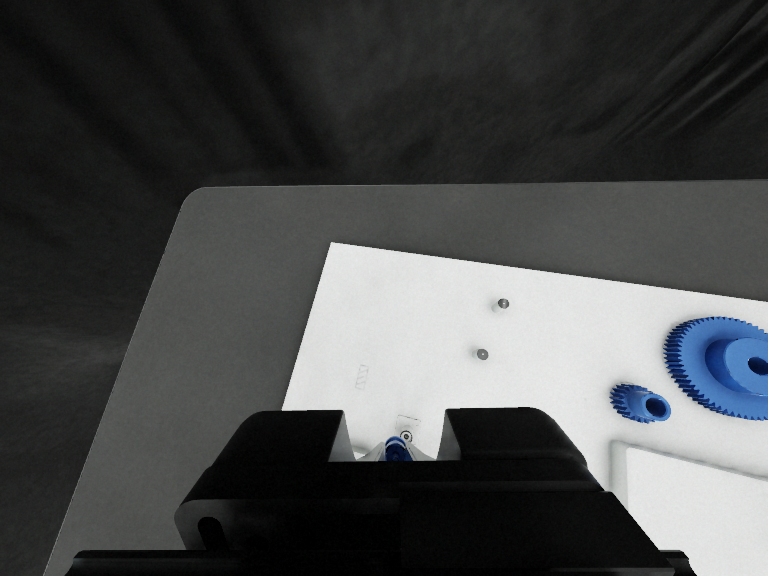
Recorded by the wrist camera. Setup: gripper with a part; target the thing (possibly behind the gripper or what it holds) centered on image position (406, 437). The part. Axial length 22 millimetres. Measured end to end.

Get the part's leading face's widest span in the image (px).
27
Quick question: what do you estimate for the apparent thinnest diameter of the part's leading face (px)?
23
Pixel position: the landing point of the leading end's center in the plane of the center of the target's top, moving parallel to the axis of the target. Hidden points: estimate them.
[397, 441]
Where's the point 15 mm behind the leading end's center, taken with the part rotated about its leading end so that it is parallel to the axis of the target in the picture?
[392, 458]
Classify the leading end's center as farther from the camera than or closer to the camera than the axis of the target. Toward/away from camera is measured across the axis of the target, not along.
farther
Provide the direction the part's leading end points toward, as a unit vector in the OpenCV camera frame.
[0.04, 0.33, 0.94]
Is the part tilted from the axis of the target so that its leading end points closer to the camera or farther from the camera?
farther
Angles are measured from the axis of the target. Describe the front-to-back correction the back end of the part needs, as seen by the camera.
Leaning away from the camera
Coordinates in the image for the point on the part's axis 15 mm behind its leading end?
[395, 457]
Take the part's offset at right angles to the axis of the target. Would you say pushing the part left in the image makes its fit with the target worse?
Yes
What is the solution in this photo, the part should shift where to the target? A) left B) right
B
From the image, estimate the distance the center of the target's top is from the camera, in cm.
18.9 cm
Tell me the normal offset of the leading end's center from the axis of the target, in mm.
6.4
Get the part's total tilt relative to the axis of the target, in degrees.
7
